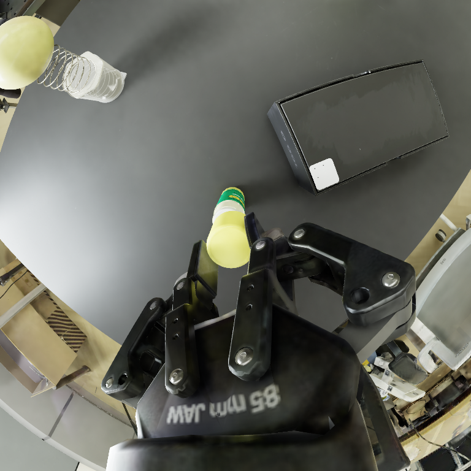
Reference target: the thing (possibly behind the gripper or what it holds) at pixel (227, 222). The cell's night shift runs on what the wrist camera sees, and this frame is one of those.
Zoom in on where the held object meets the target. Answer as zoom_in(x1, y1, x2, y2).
zoom_in(190, 150, 290, 250)
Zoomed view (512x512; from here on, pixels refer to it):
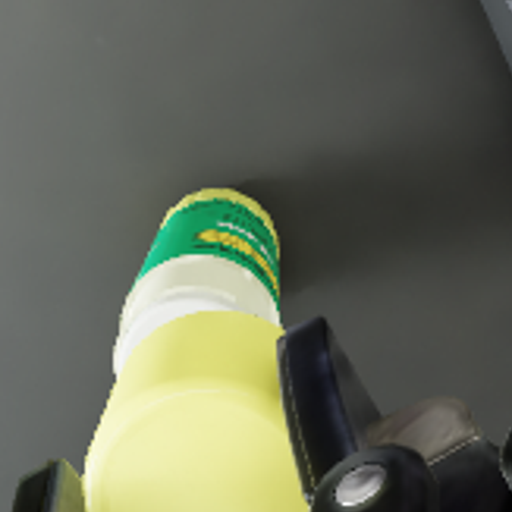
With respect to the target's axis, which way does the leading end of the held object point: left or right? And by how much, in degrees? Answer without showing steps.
Right, 1°
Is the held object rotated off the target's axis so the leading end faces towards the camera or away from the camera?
Towards
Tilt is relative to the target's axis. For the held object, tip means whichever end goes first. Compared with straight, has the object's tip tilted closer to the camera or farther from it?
Closer to the camera.
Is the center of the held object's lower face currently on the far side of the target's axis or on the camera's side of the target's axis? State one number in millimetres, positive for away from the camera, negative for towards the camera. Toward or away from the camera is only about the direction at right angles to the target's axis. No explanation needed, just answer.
-3.2
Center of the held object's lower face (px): (220, 413)
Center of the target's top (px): (192, 372)
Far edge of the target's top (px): (181, 442)
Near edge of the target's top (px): (203, 298)
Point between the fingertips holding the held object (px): (205, 452)
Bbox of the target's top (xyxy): [118, 299, 267, 442]
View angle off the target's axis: 17°
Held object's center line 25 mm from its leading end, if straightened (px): (213, 476)
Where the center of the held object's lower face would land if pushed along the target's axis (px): (226, 358)
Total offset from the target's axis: 6.1 mm
